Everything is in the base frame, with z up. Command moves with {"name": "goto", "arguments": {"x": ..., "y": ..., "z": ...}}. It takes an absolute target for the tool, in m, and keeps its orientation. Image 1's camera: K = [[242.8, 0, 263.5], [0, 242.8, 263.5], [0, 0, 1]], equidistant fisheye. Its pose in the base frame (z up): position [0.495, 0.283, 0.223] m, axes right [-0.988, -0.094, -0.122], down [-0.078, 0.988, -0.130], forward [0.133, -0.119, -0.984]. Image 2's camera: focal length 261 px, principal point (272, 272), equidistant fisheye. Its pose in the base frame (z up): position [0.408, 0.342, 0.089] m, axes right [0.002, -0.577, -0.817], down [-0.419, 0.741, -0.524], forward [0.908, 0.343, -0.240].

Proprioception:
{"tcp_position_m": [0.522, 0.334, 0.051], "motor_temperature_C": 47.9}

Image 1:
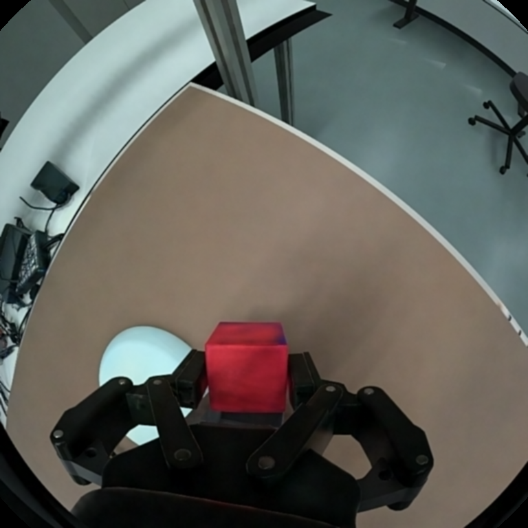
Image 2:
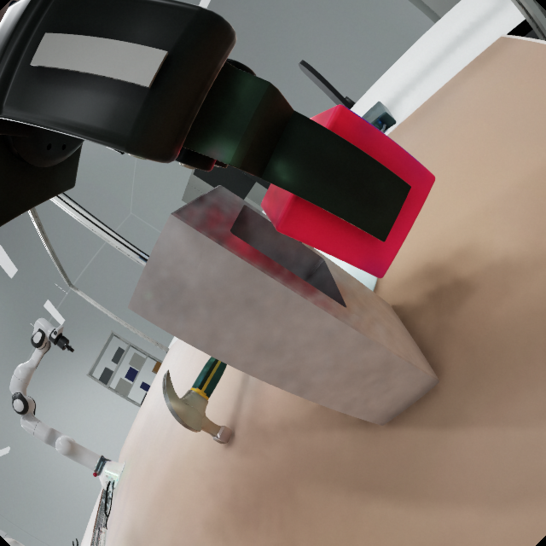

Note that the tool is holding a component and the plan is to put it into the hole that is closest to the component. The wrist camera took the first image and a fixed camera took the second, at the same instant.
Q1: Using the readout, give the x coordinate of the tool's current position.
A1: 0.522 m
